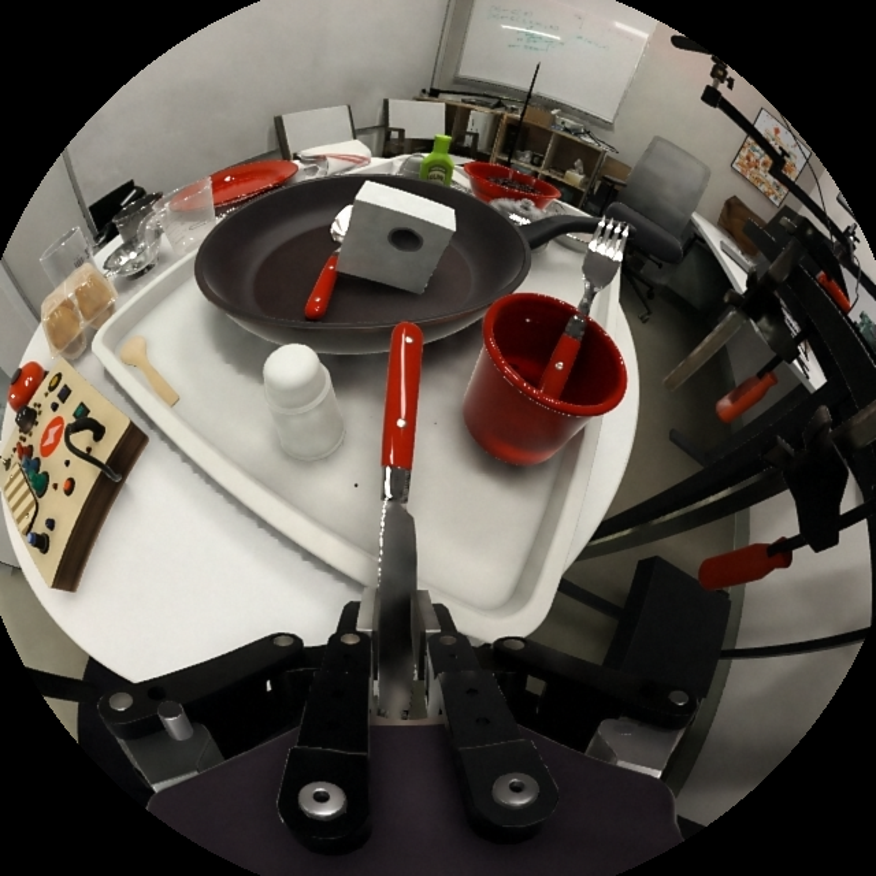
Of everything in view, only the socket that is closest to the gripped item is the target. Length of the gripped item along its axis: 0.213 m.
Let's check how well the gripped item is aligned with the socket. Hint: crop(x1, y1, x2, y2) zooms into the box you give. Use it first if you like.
crop(290, 190, 570, 470)
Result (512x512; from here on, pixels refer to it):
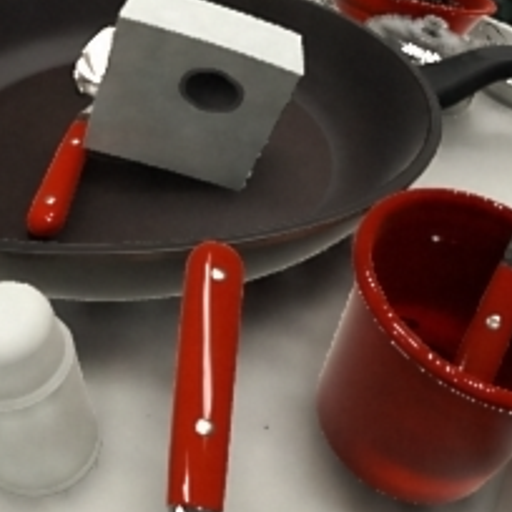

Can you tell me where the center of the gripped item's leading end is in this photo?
[217, 247]

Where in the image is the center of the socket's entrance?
[211, 90]

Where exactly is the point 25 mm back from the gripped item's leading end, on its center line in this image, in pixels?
[211, 307]

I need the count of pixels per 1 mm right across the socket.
2.3

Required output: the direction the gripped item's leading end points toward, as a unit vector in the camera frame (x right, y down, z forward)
[0.01, -0.90, 0.44]

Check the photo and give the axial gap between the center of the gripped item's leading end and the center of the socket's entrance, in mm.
104.9

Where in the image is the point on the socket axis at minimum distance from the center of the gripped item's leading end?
[184, 243]

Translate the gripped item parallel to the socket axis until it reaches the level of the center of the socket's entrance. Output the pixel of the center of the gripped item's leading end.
[235, 93]

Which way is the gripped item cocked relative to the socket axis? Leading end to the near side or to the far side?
near side

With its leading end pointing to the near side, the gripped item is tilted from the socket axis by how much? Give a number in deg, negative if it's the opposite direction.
+2
